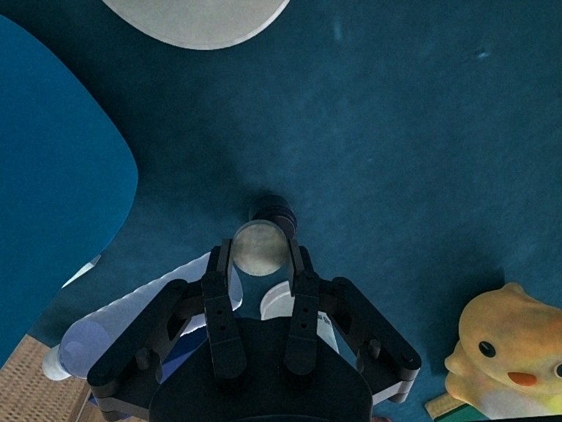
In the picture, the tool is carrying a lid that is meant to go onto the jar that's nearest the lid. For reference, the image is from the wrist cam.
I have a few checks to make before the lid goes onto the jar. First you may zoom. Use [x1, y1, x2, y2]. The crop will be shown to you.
[190, 170, 320, 300]
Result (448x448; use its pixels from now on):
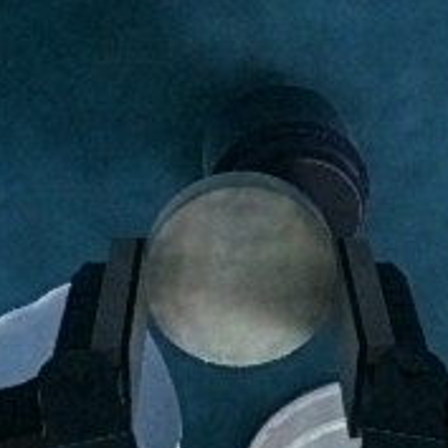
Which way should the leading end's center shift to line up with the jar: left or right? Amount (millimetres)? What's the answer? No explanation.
Right, 14.1 mm
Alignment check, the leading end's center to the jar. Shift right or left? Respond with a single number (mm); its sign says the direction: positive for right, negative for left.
14.1
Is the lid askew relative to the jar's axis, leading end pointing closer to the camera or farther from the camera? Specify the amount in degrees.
Farther, 12.2°
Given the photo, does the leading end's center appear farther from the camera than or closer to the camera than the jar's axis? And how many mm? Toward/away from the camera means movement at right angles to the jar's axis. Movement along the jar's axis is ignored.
Closer, 5.5 mm
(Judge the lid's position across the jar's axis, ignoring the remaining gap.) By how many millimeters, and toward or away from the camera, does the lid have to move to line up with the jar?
5.5 mm away from the camera.
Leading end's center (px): (240, 259)
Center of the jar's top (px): (296, 219)
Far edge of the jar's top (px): (307, 277)
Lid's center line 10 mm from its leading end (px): (241, 278)
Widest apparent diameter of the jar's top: 146 px
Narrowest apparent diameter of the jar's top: 122 px
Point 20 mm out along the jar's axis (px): (309, 268)
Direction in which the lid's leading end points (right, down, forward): [-0.09, -0.27, 0.96]
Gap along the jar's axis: 18.8 mm
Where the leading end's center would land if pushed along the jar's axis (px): (232, 213)
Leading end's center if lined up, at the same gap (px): (308, 264)
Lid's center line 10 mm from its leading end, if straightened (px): (245, 287)
